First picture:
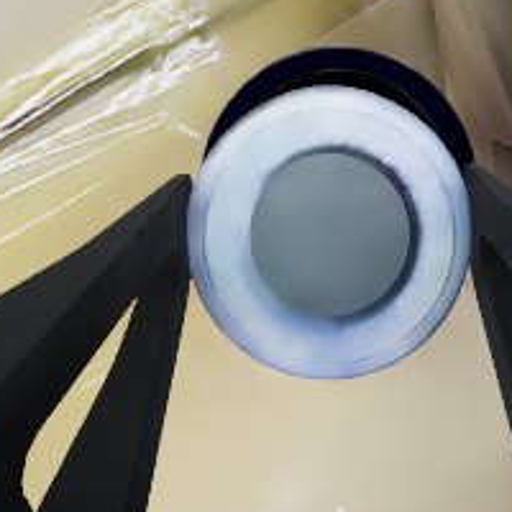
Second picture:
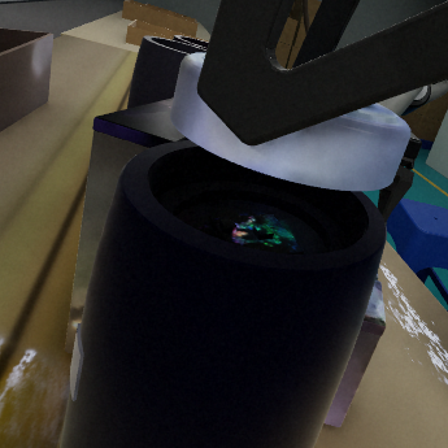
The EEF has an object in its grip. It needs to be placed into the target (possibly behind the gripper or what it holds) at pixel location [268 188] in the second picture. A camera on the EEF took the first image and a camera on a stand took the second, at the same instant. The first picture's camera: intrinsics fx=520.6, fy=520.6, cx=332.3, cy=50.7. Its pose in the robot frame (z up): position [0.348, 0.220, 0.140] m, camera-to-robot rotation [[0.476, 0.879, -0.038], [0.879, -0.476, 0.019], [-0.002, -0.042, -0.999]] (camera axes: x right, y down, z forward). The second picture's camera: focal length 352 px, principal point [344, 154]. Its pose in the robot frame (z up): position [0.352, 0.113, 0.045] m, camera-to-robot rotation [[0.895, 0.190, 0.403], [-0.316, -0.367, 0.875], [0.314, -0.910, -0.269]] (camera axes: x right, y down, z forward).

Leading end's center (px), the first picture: [328, 215]
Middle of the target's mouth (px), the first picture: [338, 187]
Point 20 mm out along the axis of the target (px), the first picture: [339, 206]
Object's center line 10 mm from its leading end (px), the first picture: [329, 227]
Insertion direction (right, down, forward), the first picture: [0.00, 0.04, 1.00]
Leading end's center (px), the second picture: [290, 139]
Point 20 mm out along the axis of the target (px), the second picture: [286, 124]
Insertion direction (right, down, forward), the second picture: [-0.31, 0.91, 0.27]
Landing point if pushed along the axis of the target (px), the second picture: [274, 194]
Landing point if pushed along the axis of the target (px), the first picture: [329, 197]

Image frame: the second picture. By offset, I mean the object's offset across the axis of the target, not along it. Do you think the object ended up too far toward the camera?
Yes

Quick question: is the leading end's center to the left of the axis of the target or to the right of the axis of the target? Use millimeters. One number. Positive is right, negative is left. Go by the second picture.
2.1

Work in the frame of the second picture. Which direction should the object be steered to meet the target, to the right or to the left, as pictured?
It should be steered to the left.
